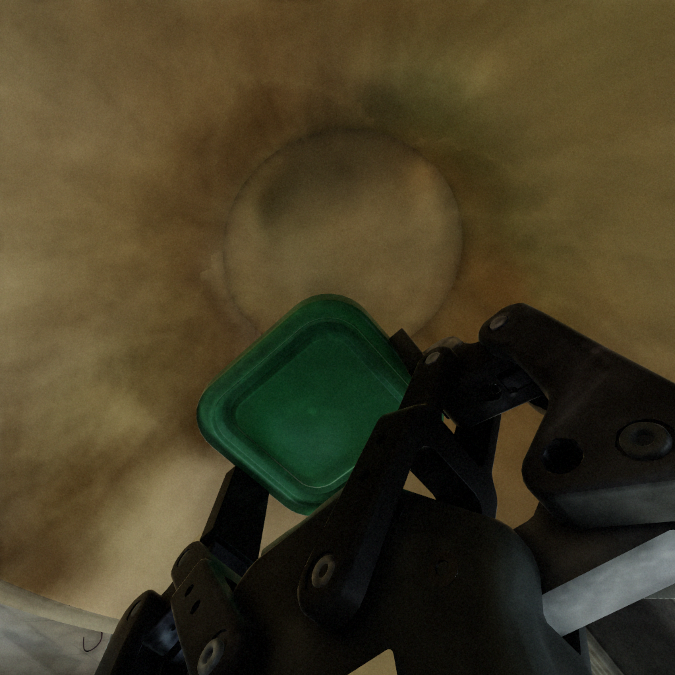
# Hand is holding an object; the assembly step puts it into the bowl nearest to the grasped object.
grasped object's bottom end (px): (322, 409)
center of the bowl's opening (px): (375, 335)
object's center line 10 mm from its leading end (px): (322, 422)
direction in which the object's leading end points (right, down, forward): [-0.04, -0.34, 0.94]
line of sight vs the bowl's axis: 35°
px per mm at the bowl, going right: 2.4
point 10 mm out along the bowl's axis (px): (379, 349)
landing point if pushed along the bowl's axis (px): (321, 386)
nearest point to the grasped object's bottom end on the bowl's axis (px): (381, 356)
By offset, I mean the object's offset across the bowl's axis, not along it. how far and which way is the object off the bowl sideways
26.7 mm left
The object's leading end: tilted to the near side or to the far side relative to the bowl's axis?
far side
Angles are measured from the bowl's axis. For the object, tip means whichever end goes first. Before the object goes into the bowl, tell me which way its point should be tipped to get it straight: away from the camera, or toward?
Toward
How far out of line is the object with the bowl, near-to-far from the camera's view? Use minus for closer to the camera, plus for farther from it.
+24.7 mm
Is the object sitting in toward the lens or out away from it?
out
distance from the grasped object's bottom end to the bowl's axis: 36.4 mm
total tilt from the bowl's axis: 15°
